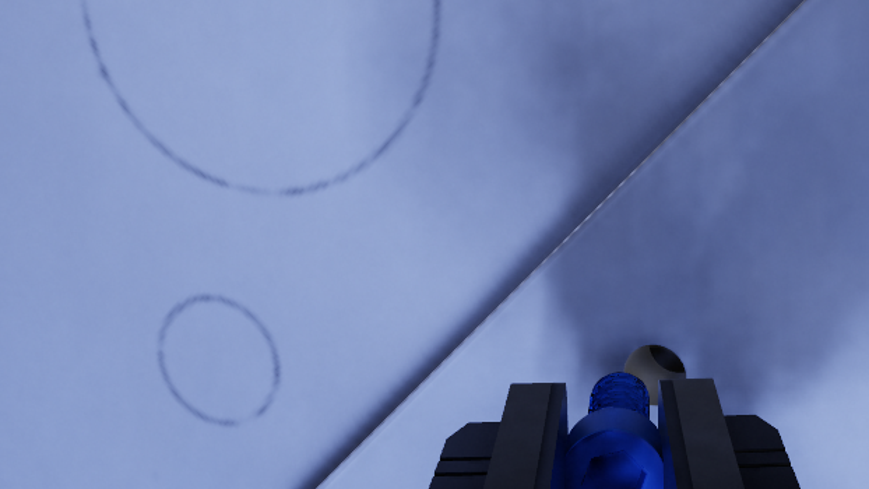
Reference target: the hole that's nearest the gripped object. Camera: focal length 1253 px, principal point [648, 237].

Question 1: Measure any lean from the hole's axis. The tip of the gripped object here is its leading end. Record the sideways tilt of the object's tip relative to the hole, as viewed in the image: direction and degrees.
Left, 14°
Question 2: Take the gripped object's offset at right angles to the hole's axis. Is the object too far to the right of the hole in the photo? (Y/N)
N
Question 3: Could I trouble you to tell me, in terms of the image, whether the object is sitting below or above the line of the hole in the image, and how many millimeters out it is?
Below, 3 mm
